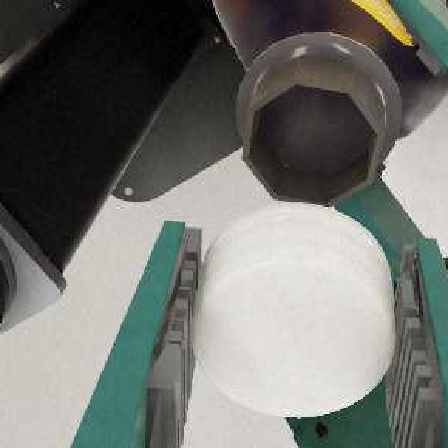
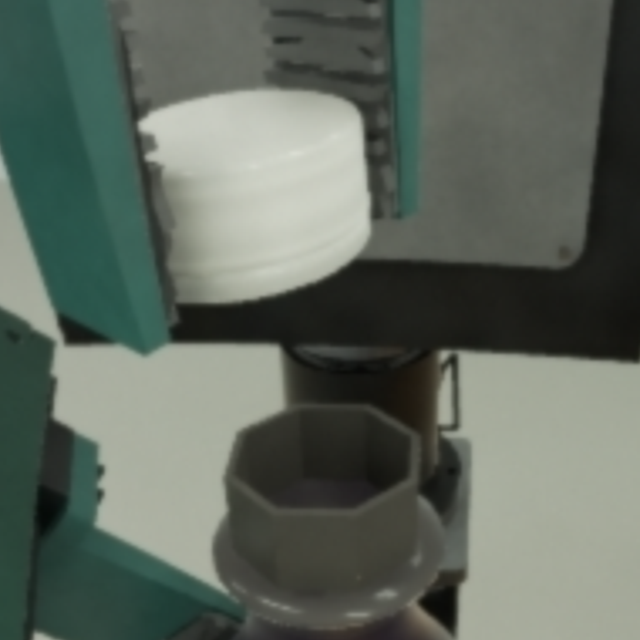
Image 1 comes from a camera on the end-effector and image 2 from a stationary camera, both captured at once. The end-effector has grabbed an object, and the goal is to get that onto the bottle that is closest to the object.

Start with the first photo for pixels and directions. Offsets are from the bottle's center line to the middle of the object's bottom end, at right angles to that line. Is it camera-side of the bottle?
No.
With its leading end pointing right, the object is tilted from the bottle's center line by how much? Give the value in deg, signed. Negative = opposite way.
-4
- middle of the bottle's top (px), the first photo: (310, 146)
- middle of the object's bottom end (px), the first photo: (295, 283)
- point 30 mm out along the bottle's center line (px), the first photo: (298, 215)
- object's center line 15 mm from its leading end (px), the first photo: (292, 331)
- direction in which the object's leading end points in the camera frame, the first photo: [0.07, -0.54, 0.84]
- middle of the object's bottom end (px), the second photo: (242, 244)
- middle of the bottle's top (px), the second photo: (324, 453)
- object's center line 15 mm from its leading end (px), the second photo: (229, 148)
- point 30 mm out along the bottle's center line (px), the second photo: (315, 275)
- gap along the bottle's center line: 31 mm
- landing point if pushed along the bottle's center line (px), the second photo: (258, 421)
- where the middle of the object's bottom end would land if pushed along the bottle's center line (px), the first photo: (308, 206)
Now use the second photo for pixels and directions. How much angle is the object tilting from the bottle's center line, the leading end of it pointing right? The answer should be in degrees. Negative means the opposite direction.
+3
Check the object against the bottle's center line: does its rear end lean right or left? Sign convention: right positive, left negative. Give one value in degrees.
-3
